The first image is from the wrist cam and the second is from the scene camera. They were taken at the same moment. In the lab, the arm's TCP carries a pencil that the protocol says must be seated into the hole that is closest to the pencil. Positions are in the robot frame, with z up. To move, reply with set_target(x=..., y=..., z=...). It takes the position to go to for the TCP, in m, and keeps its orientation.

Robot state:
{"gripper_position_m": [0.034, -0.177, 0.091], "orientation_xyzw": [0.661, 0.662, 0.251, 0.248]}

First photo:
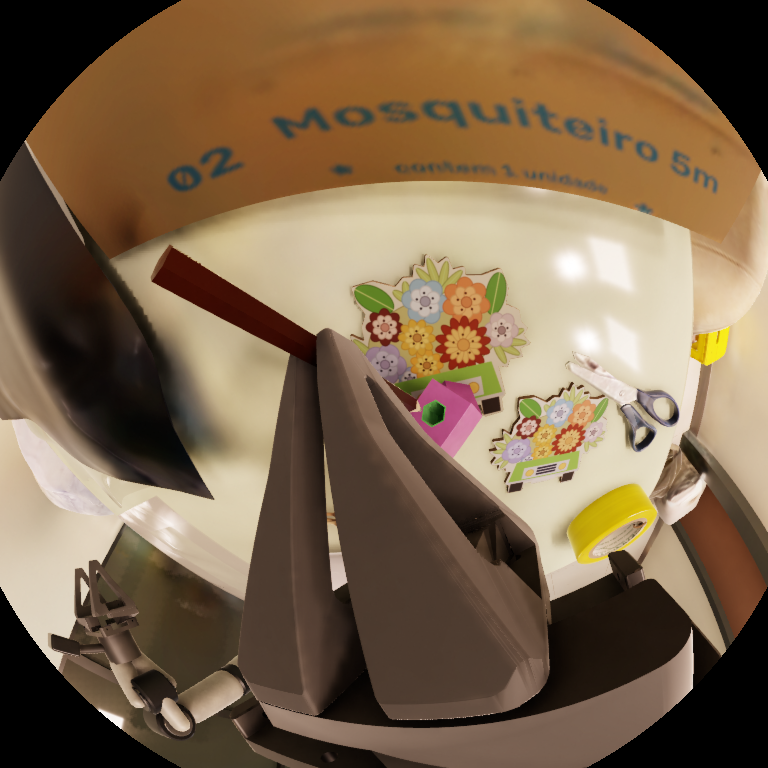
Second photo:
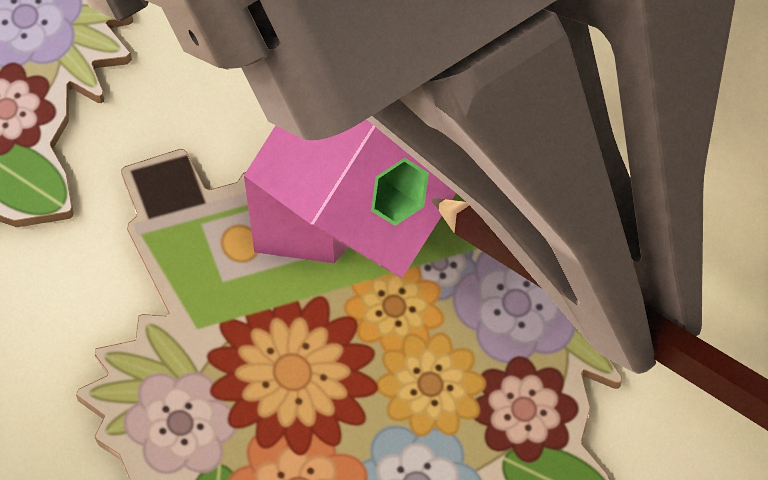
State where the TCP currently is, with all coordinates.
[0.034, -0.177, 0.091]
